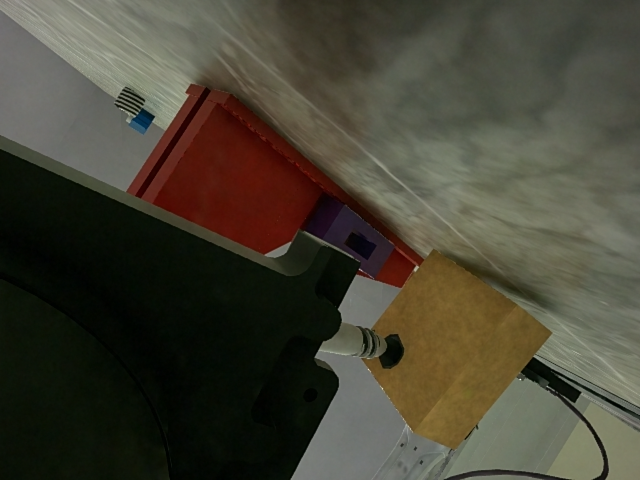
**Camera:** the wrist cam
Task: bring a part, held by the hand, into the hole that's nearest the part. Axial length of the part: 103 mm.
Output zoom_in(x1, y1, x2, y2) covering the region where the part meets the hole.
zoom_in(320, 300, 430, 410)
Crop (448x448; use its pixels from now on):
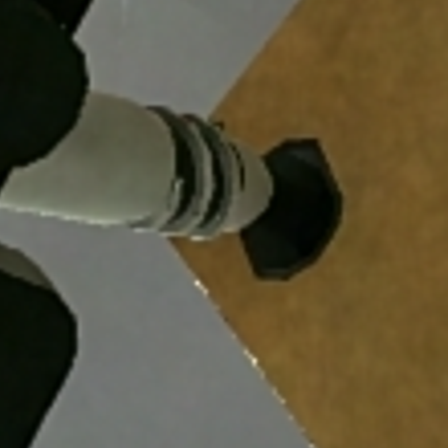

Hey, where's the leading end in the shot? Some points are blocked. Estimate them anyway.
[251, 189]

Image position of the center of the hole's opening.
[286, 208]

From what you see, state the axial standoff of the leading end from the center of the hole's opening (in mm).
6.5 mm

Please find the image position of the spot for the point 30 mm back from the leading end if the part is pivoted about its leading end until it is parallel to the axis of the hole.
[78, 94]

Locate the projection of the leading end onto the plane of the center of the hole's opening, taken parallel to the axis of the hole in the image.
[285, 207]

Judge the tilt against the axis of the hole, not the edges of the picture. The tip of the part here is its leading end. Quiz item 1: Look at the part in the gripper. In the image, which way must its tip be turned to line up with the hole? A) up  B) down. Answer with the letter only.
B

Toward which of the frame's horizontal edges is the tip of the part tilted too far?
Toward the top edge

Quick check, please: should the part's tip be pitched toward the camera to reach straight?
Yes

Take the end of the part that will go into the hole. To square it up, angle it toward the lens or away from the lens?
Toward the lens

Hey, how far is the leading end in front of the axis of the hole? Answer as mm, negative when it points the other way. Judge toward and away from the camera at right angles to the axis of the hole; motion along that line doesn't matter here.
-0.2
